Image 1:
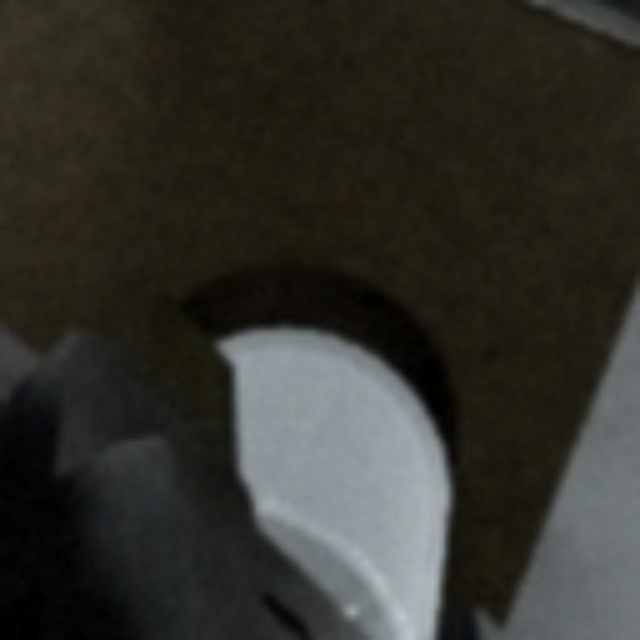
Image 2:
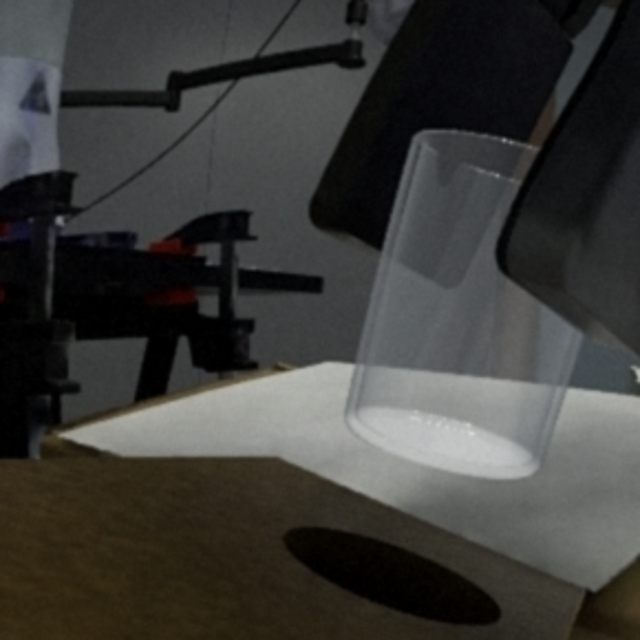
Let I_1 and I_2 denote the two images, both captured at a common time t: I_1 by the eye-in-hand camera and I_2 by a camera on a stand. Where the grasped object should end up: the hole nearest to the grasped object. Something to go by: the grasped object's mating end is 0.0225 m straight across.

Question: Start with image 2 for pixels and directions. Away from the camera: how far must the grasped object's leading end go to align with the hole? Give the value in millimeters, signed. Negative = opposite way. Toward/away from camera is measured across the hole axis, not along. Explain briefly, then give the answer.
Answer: Image 2: leading end at (441, 446), hole at (393, 572)
Image 1: leading end at (290, 480), hole at (288, 435)
Let g be the gap along the axis, d the offset away from image 2's camera, and s the offset to the right in image 2
s ≈ 0.0 mm
In image 2 it looks 14.5 mm out along the axis: 0.97 g + 0.26 d = 14.5
In image 1 it looks 3.0 mm out along the axis: 0.22 g - 0.96 d + 0.15 s = 3.0
Solving: g = 14.9 mm, d = 0.3 mm
Final answer: -0.3
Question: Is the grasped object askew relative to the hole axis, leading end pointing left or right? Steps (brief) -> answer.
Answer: Leading end at (441, 446)
30 mm back along its center line: (518, 175)
If it were straight, that would be at (544, 194)
The difference has a component of 29.9 px left
At about 9.42 px/mm, that's 29.9 / 9.42 = 3.2 mm
Its rear end leans asin(3.2 / 30) = 6° that way, so its leading end points right
Final answer: Right
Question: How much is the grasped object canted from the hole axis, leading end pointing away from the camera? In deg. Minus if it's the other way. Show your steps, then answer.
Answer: If it were straight, the grasped object would be seen about 86° from end-on
It's seen about 77° from end-on
Its rear end leans 86 - 77 = 9° towards the camera, so its leading end points away from the camera
Final answer: 9
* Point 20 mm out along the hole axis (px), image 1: (289, 505)
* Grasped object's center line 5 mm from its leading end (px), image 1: (281, 509)
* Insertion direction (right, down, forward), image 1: [0.00, 0.08, 1.00]
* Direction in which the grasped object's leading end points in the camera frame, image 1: [0.12, -0.05, 0.99]
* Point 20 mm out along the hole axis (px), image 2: (458, 401)
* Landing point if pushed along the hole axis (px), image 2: (394, 571)
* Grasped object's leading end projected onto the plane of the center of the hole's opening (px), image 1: (289, 431)
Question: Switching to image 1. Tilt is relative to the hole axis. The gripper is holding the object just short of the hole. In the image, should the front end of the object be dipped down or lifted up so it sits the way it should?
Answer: down
